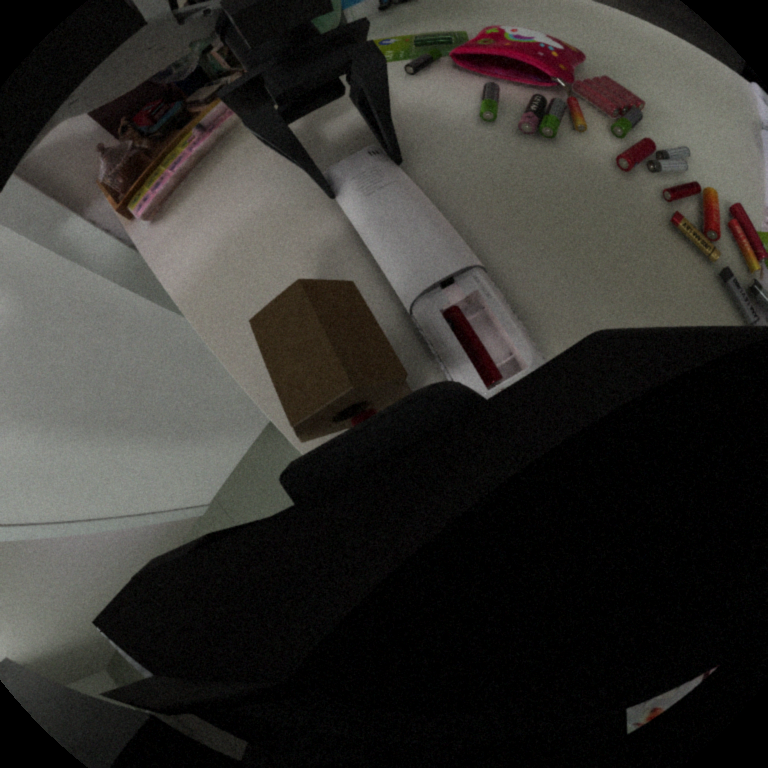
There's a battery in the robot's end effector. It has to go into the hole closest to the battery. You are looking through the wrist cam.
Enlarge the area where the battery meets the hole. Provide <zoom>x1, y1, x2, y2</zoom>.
<zoom>300, 360, 400, 460</zoom>
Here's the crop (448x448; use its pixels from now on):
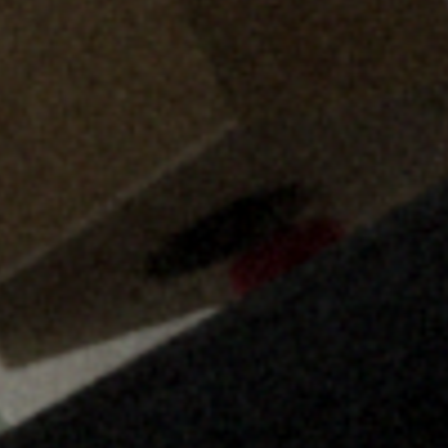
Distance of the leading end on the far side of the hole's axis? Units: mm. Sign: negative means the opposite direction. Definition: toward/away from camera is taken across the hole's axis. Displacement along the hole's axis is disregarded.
-1.8
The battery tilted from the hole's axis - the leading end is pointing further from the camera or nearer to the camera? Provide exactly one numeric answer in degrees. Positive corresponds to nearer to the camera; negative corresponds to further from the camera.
-4
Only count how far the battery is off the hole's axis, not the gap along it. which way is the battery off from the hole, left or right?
right
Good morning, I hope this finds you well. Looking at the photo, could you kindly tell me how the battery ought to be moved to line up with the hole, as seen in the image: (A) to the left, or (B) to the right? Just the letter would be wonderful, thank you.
A
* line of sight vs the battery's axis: 73°
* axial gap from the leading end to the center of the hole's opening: 3.3 mm
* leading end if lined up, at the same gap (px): [247, 268]
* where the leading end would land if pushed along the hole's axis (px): [262, 209]
